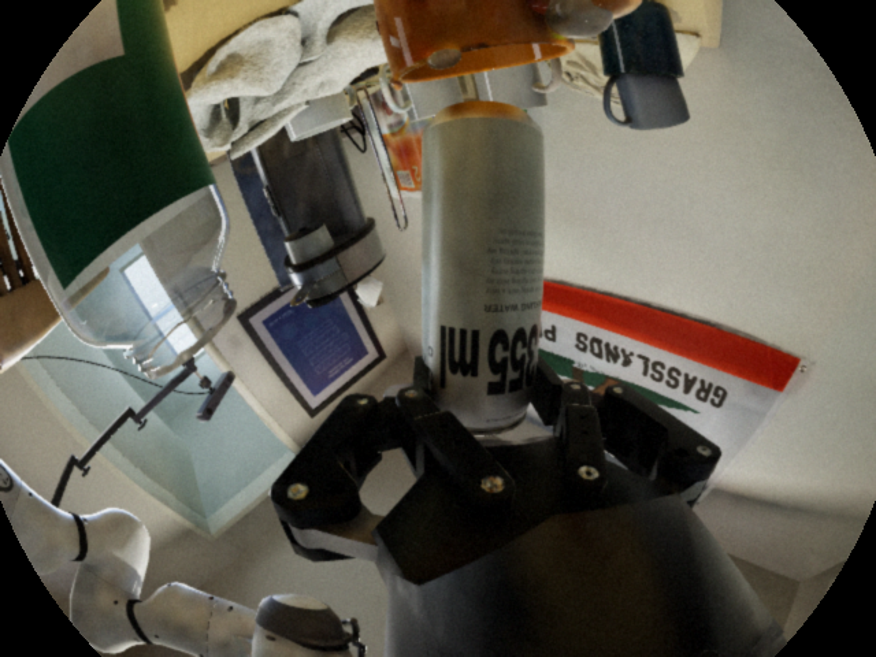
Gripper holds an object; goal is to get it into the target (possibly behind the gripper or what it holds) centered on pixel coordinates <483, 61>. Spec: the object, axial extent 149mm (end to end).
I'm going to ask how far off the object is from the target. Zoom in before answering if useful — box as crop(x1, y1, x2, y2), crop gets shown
crop(250, 0, 790, 540)
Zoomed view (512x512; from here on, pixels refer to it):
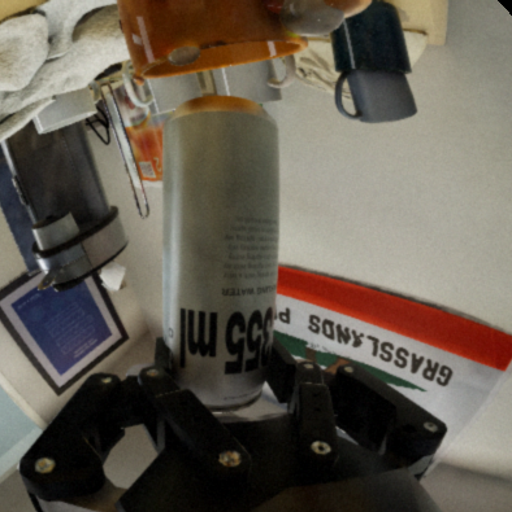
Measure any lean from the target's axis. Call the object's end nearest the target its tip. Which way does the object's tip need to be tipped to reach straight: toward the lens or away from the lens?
Toward the lens, by 25°.
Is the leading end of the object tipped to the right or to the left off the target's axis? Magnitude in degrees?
Right, 10°
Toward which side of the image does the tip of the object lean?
Right
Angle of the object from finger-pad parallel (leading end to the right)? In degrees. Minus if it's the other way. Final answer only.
0
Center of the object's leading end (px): [220, 112]
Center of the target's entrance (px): [221, 58]
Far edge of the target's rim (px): [222, 67]
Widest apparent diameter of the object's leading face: 93 px
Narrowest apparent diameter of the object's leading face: 34 px
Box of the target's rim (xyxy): [143, 40, 300, 77]
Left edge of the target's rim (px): [145, 77]
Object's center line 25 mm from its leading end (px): [221, 157]
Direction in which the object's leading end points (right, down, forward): [0.00, -0.97, -0.25]
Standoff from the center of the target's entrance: 28.7 mm
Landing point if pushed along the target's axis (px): [206, 61]
